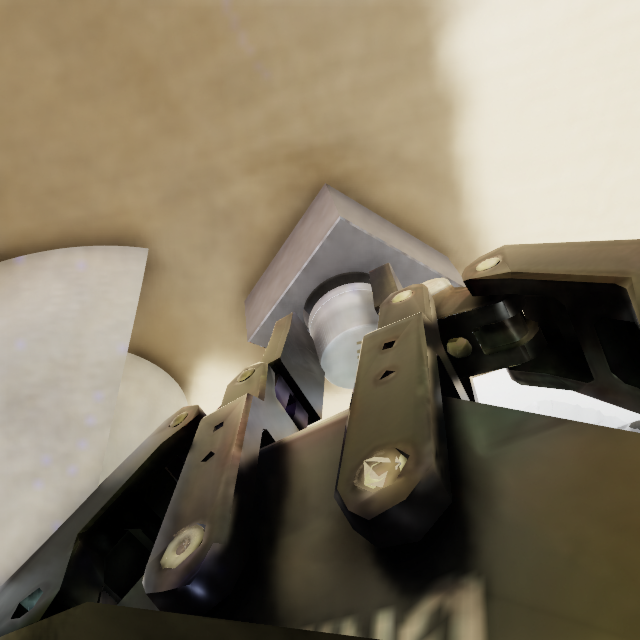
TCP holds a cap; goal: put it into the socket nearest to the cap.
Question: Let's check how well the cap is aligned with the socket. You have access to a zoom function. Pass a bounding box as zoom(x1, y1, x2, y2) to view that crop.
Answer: zoom(250, 210, 440, 400)
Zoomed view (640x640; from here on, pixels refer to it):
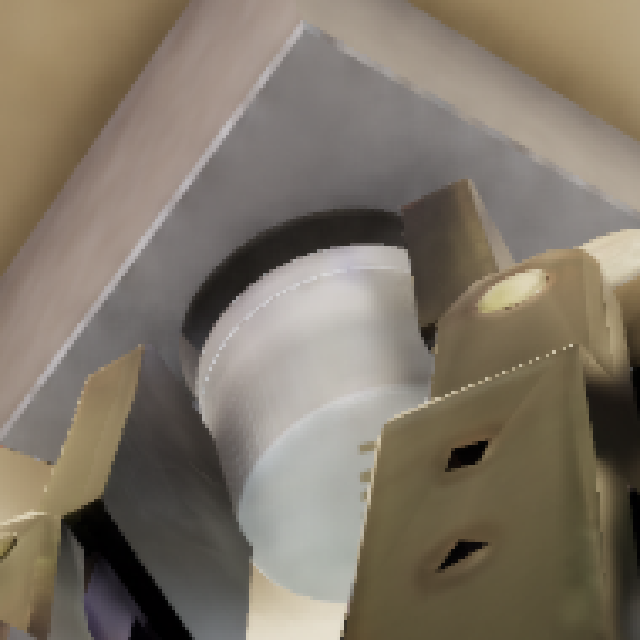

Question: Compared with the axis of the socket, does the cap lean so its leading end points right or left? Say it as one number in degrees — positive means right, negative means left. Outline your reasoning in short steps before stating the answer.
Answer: Leading end at (340, 367)
10 mm back along its center line: (360, 425)
If it were straight, that would be at (362, 429)
The difference has a component of 0.5 px left
At about 9.62 px/mm, that's 0.5 / 9.62 = 0.1 mm
Its back end leans asin(0.1 / 10) = 1° that way, so its leading end points right
Final answer: 1

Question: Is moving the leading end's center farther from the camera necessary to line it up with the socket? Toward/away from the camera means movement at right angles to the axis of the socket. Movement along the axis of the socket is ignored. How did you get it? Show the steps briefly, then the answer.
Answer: Leading end at (340, 367), socket at (325, 331)
Gap along the axis ≈ 5.2 mm
Pushed straight in, it lands at (330, 337)
Its miss has a component of 7.2 px farther from the camera
Scale that way ≈ 6.66 px/mm
Offset = 7.2 / 6.66 = 1.1 mm
Final answer: No

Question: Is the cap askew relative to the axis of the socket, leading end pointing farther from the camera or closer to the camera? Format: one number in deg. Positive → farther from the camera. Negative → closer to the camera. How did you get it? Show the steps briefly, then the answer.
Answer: If it were straight, the cap would be seen about 43° from end-on
It's seen about 40° from end-on
Its back end leans 43 - 40 = 3° closer to the camera, so its leading end points farther from the camera
Final answer: 3
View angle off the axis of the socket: 42 deg
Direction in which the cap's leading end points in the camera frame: [-0.15, -0.61, 0.78]
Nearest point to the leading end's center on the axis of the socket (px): (336, 361)
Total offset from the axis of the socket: 1.1 mm
